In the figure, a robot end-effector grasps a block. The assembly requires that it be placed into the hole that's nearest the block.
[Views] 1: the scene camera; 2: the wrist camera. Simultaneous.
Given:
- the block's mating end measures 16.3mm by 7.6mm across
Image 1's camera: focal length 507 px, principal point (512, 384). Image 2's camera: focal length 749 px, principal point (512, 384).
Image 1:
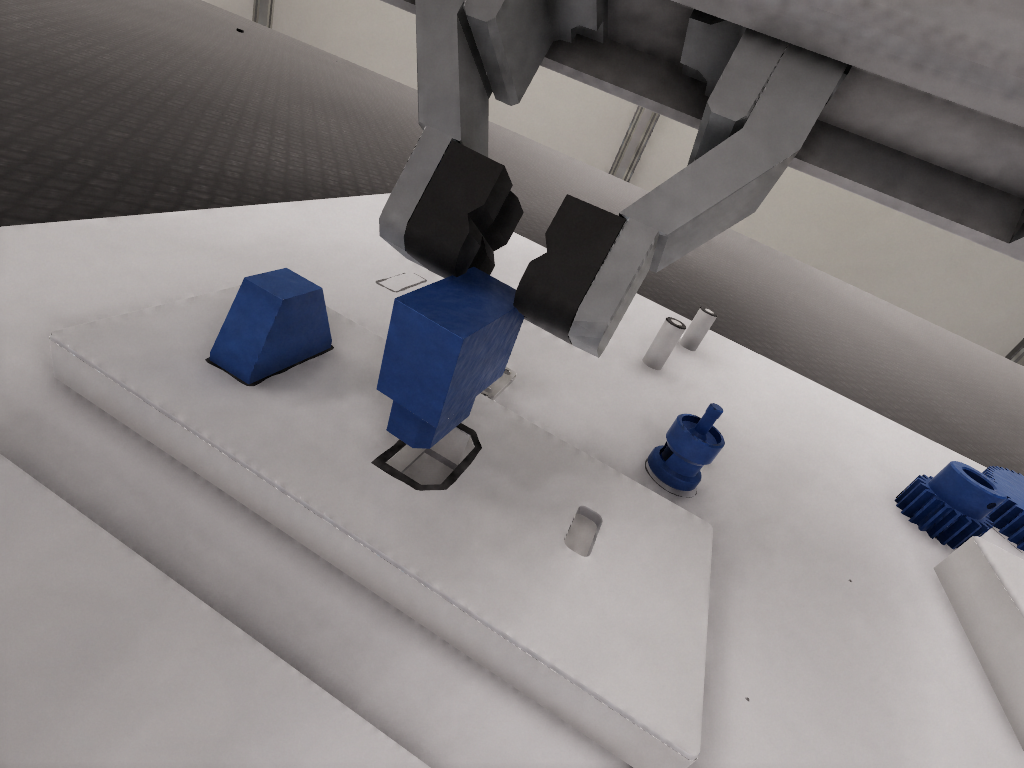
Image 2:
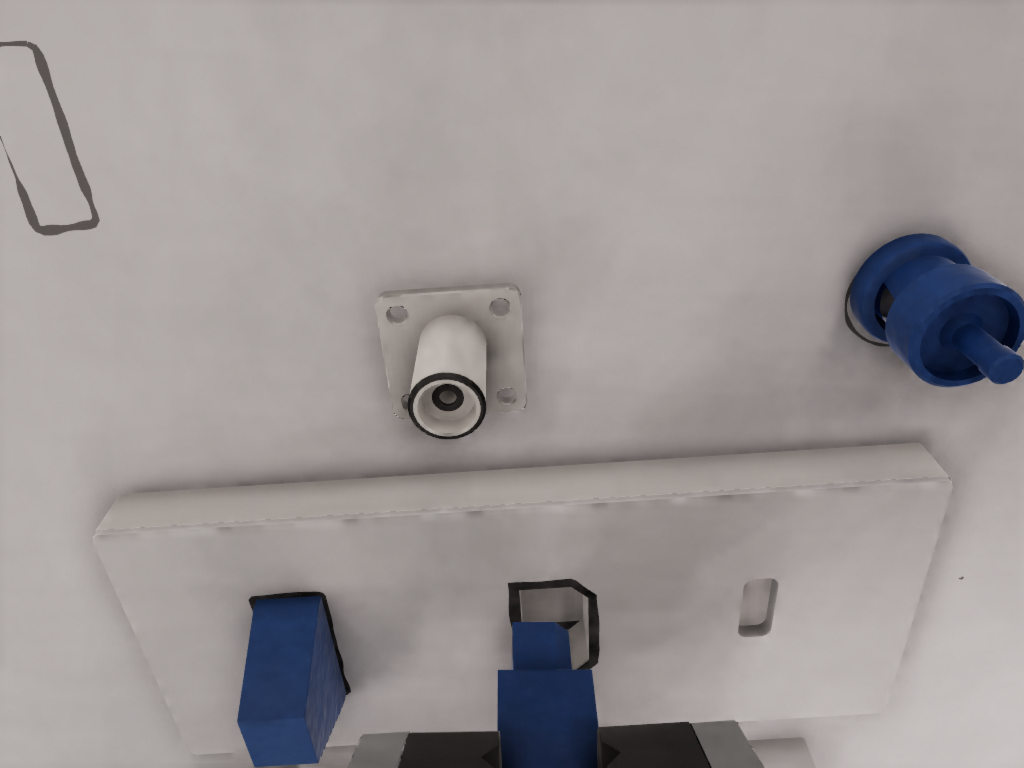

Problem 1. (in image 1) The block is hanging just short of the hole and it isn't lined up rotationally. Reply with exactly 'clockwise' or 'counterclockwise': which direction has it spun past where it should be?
clockwise
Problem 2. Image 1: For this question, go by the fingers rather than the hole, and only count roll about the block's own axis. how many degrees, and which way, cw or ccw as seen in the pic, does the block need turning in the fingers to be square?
3° ccw
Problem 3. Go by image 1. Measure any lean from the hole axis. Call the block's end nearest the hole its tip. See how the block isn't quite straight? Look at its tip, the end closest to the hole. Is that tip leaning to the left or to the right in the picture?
Right
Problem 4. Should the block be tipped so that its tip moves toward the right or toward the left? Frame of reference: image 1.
Its tip should move toward the left.
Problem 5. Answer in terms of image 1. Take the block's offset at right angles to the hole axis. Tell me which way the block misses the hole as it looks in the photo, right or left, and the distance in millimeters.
Left, 2 millimeters
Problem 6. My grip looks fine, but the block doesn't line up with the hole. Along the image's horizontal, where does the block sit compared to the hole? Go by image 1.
To the left of it.
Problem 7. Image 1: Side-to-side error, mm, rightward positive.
-2 mm
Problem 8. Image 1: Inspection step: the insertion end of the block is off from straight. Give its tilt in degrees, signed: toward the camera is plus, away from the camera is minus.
-4°
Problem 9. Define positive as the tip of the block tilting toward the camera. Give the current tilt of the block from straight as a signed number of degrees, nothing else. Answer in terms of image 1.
-4
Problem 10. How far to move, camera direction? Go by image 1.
1 mm toward the camera.
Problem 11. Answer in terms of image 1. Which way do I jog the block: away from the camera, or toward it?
toward
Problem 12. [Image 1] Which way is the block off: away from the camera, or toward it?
away
